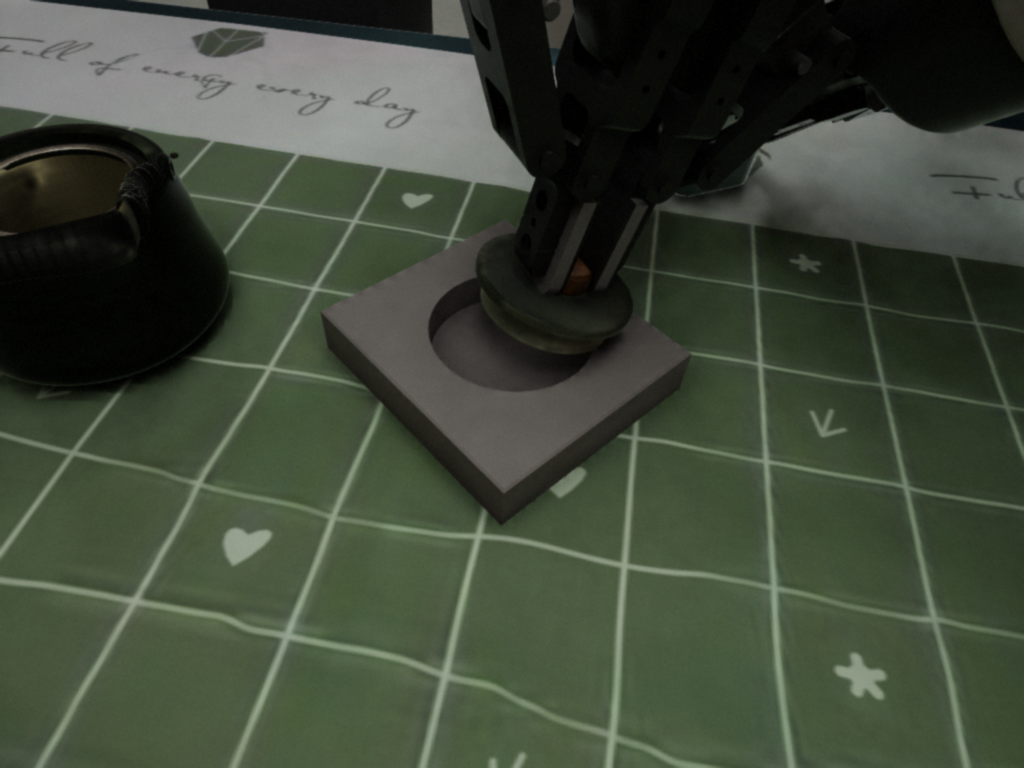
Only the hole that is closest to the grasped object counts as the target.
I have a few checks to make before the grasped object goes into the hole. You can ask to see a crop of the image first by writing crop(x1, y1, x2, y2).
crop(320, 110, 740, 530)
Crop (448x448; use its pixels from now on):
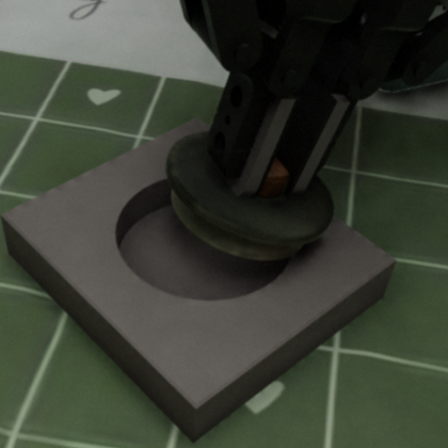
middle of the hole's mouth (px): (205, 232)
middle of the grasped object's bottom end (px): (239, 213)
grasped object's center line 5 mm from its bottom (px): (244, 202)
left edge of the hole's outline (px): (116, 223)
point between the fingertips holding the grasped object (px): (262, 161)
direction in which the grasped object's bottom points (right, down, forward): [-0.30, 0.71, 0.64]
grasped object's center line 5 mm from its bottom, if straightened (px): (240, 202)
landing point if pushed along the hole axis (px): (237, 229)
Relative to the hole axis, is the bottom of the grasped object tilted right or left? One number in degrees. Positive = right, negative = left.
-14
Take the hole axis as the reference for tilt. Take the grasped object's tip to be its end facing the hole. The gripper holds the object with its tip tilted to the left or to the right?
The tip is tilted to the left.
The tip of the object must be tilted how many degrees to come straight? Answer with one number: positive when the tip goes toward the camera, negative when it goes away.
-8°
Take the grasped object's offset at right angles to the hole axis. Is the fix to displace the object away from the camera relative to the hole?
No
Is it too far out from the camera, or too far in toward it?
Too far out from the camera, 3.0 mm.
